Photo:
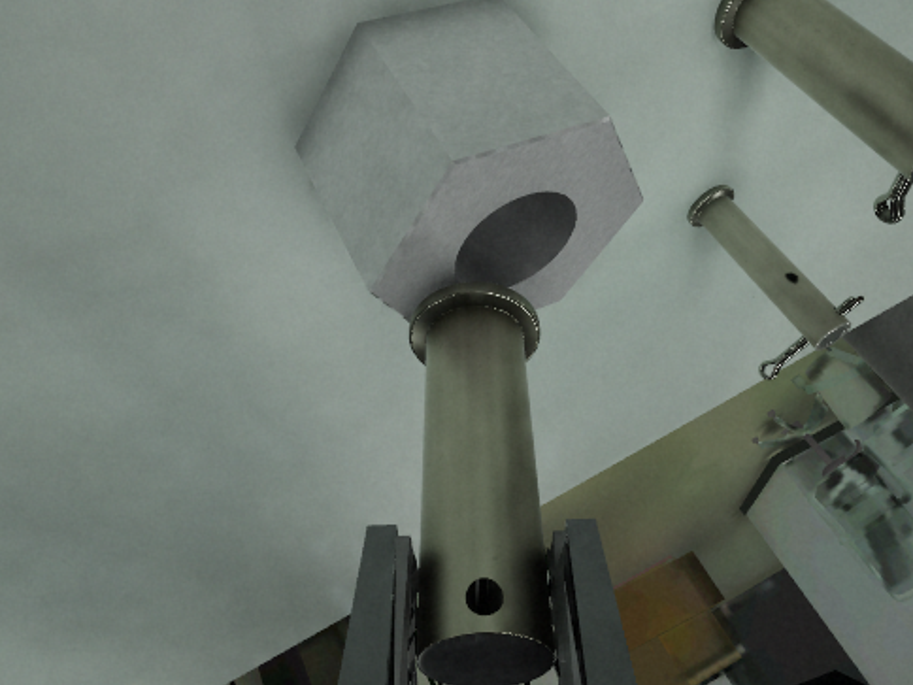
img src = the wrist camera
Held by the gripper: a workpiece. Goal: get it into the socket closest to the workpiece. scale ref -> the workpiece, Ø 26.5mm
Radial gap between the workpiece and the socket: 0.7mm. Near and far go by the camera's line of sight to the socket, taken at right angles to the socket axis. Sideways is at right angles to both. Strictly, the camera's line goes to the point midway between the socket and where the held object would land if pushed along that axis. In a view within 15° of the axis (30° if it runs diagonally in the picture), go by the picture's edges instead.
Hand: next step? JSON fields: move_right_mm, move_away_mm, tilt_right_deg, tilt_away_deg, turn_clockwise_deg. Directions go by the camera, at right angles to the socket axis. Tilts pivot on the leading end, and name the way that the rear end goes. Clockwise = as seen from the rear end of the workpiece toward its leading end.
{"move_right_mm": 16.5, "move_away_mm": -6.5, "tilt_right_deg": 19, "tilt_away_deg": 20, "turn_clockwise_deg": 0}
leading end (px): (474, 327)
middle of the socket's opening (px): (517, 244)
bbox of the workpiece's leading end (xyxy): [409, 279, 539, 370]
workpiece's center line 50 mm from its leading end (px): (482, 562)
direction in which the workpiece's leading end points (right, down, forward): [-0.01, -0.66, 0.76]
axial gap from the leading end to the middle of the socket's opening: 7.2 mm
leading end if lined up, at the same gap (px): (534, 269)
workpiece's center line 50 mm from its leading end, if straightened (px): (608, 552)
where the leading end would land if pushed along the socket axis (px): (458, 301)
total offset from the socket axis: 17.7 mm
